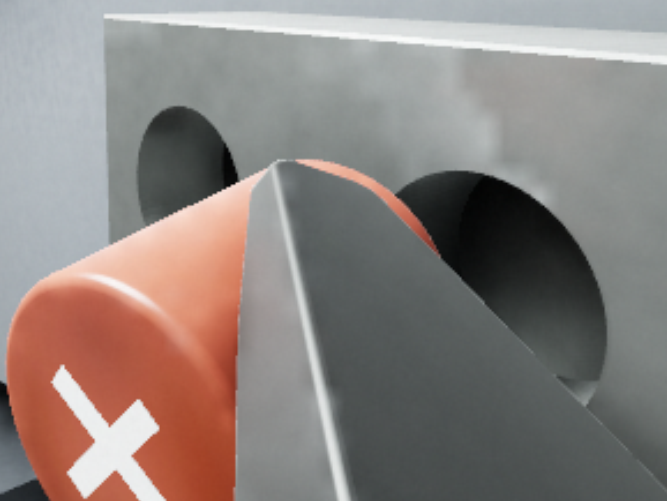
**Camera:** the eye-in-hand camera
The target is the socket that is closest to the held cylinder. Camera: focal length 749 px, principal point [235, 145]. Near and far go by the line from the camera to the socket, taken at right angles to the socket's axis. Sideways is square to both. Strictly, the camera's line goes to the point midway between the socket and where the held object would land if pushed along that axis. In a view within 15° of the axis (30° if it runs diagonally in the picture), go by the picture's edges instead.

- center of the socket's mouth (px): [469, 303]
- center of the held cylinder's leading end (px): [329, 281]
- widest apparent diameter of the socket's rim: 287 px
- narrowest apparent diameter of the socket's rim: 219 px
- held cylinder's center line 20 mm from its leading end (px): [214, 366]
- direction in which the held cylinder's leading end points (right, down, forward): [0.61, -0.24, 0.76]
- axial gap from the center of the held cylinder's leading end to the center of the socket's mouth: 11 mm
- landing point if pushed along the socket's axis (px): [395, 259]
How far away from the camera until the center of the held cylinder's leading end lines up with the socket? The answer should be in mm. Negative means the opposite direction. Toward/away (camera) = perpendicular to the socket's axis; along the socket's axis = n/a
-7
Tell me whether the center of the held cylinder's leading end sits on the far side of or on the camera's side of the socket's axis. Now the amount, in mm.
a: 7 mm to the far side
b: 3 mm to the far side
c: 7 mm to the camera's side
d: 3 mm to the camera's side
a
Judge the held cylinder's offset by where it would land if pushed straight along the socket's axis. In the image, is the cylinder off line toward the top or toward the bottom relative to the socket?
Toward the top
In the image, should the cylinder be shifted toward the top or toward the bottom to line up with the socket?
Toward the bottom
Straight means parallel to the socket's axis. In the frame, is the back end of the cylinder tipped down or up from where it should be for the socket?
down
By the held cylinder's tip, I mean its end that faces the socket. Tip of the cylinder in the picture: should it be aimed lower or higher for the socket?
lower
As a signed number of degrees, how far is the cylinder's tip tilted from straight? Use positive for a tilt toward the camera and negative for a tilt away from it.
-9°
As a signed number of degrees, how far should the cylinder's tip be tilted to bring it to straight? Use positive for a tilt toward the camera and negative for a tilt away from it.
+9°
